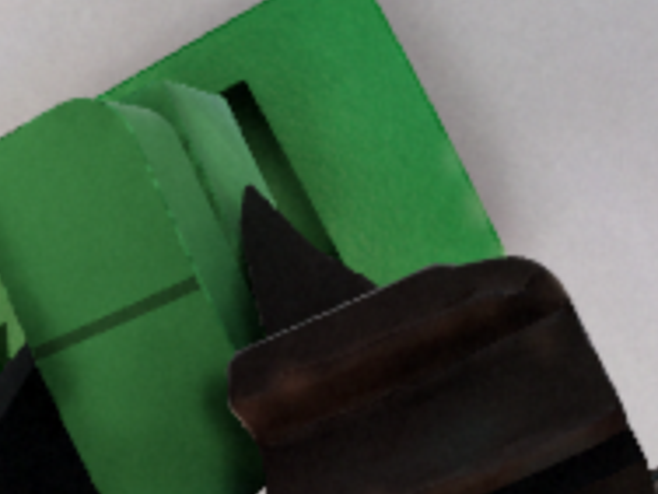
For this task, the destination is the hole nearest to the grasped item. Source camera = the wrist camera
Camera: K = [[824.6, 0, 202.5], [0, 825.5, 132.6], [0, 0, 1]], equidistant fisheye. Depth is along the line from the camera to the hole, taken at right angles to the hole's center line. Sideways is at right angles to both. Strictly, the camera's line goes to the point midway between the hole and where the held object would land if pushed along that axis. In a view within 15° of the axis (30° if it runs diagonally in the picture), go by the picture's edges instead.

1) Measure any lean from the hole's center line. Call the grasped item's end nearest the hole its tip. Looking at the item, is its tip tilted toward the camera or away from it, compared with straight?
away
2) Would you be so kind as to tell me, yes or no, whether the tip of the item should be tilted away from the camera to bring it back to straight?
No
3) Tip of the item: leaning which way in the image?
Right
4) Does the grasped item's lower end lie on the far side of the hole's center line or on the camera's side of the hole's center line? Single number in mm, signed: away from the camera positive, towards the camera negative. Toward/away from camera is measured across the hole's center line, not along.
+2.7
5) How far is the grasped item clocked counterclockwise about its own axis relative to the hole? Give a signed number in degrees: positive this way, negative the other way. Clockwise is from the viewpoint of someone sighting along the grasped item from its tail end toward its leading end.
-1
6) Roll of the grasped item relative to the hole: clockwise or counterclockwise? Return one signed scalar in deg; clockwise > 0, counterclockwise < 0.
+1
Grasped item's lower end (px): (222, 269)
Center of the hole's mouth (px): (250, 239)
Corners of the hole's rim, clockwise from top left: (120, 147), (244, 78), (379, 329), (255, 385)
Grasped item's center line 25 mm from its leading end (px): (184, 287)
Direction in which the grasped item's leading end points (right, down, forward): [0.28, 0.04, 0.96]
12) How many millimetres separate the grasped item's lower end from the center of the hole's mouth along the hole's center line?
Unclear at this size: about 7 to 26 mm. A closer look would settle it.
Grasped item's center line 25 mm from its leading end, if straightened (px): (195, 311)
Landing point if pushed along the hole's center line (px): (237, 245)
